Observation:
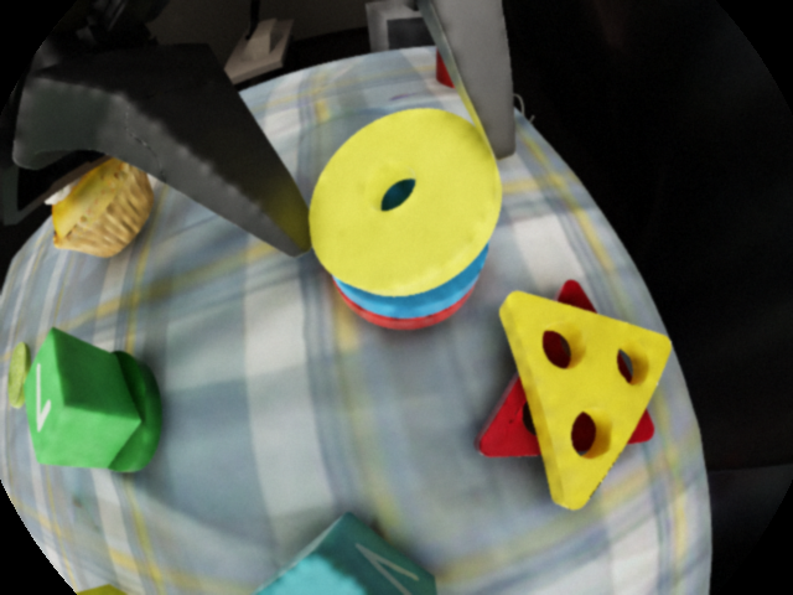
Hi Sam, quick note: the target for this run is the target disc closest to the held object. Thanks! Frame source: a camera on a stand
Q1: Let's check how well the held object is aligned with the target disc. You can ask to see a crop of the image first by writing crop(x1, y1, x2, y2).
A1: crop(240, 40, 570, 370)
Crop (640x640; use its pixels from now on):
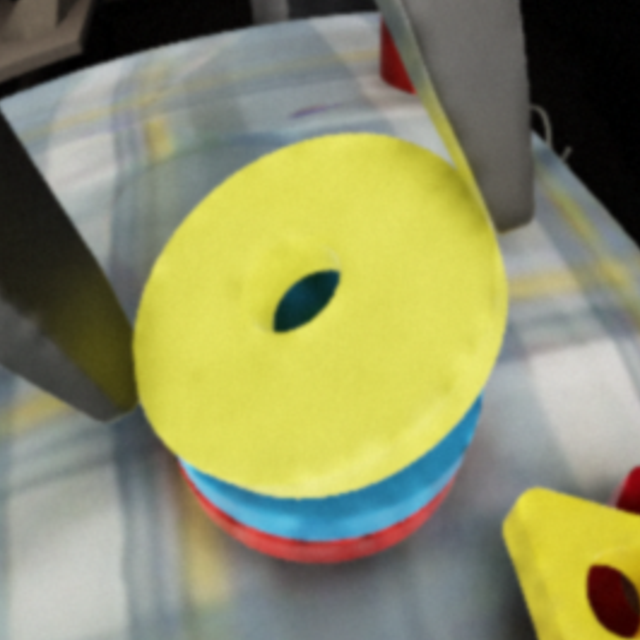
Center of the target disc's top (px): [319, 365]
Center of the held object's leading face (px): [319, 314]
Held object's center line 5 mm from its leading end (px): [299, 294]
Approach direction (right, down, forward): [0.05, 0.41, 0.91]
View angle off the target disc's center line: 37°
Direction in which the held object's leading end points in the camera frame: [0.45, 0.19, 0.87]
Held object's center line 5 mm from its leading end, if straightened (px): [317, 284]
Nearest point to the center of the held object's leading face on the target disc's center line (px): [316, 310]
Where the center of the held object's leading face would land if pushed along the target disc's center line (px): [321, 369]
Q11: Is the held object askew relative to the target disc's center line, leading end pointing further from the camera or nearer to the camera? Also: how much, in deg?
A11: 11° further
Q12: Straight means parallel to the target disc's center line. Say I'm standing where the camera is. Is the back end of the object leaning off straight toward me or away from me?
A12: Toward
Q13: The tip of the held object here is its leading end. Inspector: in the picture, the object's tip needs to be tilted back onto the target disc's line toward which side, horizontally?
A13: Left
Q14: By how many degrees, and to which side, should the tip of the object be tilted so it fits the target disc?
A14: 24° to the left
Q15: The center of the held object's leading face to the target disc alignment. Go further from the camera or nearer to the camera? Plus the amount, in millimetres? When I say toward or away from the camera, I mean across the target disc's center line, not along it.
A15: 1 mm further
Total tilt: 26°
